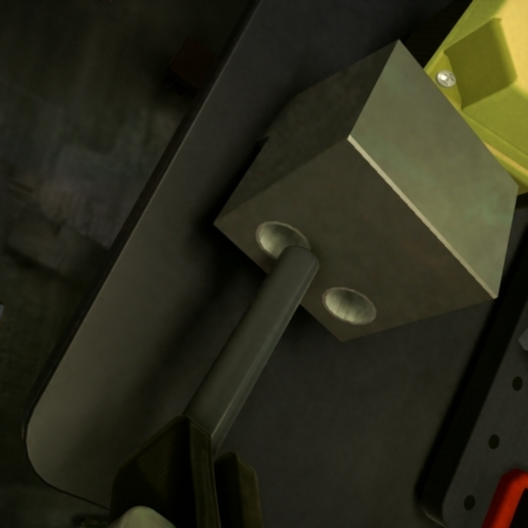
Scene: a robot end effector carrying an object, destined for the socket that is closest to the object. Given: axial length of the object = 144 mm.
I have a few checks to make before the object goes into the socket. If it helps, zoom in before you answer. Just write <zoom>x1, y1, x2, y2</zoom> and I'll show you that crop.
<zoom>220, 170, 410, 360</zoom>
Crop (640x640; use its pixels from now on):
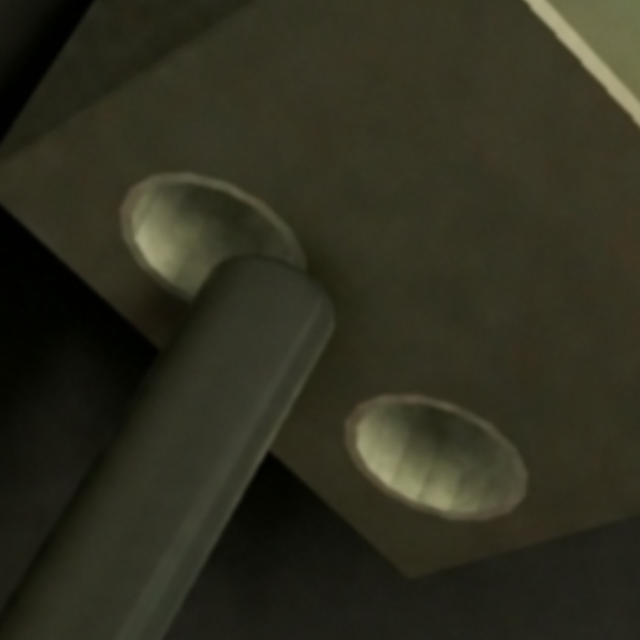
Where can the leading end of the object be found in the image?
(280, 288)
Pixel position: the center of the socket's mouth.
(212, 247)
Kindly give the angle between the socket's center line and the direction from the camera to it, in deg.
51°
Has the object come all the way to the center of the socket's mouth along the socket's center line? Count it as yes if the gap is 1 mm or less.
Yes
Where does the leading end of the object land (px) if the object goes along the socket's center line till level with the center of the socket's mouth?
(283, 282)
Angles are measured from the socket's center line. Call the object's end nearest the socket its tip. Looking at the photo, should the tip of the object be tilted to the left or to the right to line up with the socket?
To the left.
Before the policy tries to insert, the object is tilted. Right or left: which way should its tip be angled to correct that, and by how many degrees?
Left, 3 degrees
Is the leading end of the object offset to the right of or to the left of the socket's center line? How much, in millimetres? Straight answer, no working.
Right, 6.5 mm
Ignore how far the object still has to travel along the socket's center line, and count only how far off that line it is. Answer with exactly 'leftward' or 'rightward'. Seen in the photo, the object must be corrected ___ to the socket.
leftward
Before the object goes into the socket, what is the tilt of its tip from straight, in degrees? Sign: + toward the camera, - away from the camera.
+5°
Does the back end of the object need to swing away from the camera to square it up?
No
